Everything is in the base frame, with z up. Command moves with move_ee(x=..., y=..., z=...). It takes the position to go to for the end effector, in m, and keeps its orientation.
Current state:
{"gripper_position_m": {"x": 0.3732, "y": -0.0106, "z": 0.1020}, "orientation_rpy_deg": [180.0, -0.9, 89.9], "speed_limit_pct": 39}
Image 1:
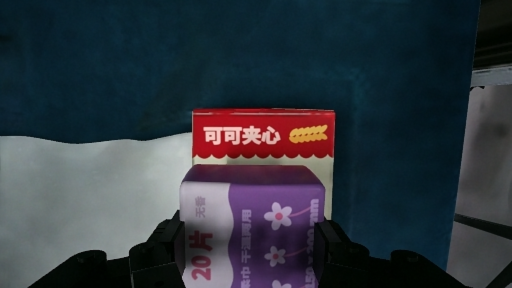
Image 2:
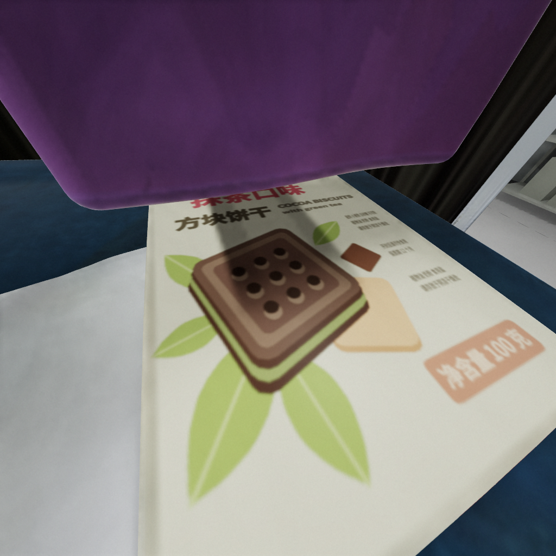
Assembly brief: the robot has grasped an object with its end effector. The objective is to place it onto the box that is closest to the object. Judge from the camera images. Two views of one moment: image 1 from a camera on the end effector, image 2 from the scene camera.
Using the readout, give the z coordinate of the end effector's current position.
0.1020 m
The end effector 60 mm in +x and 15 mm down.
move_ee(x=0.4332, y=-0.0106, z=0.0870)
